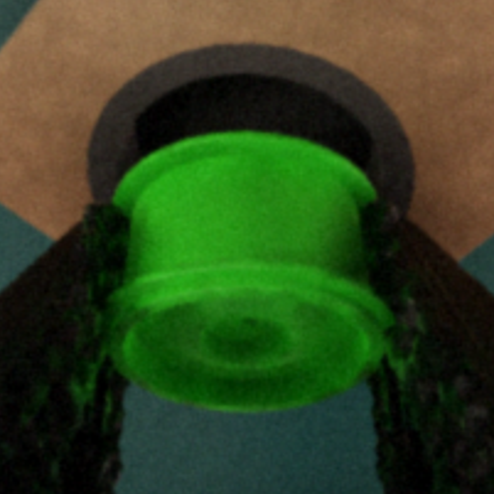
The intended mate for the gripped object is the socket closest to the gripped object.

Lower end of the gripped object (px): x=245, y=214
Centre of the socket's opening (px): x=249, y=188
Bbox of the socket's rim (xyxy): [117, 73, 383, 280]
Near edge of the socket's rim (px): x=259, y=73
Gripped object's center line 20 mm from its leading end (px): x=246, y=346
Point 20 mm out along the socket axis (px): x=240, y=294
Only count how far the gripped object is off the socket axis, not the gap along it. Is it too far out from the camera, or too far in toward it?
Too far out from the camera, 0.9 mm.
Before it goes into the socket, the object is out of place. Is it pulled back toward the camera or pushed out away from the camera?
Pushed out
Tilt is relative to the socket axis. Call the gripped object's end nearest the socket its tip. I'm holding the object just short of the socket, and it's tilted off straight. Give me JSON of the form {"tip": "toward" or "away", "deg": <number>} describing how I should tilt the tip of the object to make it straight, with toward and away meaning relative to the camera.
{"tip": "away", "deg": 10}
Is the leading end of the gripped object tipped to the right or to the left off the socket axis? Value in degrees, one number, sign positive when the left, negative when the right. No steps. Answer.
4
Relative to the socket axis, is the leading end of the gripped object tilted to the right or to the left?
Left
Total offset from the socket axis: 0.9 mm
